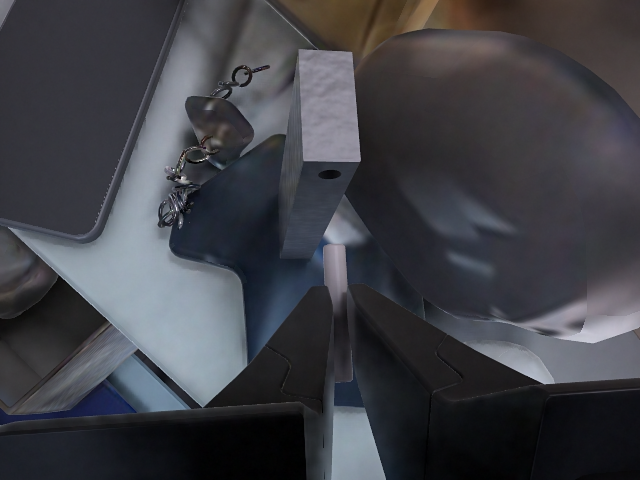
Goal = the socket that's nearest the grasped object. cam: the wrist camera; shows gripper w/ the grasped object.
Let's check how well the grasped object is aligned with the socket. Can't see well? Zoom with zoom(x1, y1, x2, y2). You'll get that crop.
zoom(200, 100, 480, 380)
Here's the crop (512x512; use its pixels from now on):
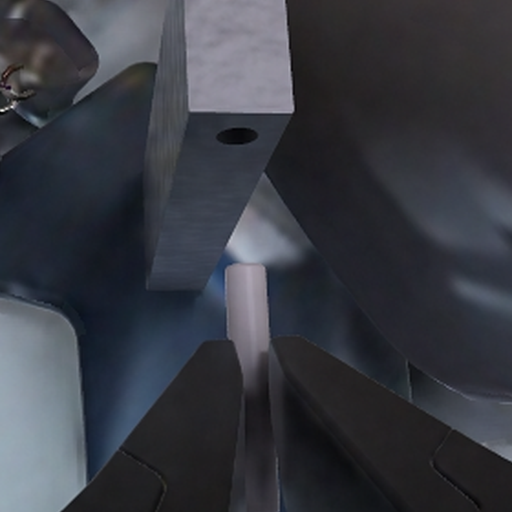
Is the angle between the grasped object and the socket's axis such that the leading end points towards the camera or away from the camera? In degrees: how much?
4 degrees towards
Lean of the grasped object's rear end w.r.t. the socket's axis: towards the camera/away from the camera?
Away
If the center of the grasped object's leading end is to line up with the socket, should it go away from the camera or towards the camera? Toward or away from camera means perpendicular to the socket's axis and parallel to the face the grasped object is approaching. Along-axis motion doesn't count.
Away
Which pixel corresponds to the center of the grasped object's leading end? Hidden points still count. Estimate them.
[244, 265]
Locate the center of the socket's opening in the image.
[237, 136]
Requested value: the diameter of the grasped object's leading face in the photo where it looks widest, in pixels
40
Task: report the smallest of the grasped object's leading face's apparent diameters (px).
7
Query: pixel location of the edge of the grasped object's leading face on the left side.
[224, 266]
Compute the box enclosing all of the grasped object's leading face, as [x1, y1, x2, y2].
[224, 261, 264, 269]
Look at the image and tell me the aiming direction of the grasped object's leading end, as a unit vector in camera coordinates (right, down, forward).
[-0.05, -0.98, 0.20]
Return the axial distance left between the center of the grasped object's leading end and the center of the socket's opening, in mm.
19.9
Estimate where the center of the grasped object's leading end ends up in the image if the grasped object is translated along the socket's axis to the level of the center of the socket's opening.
[236, 131]
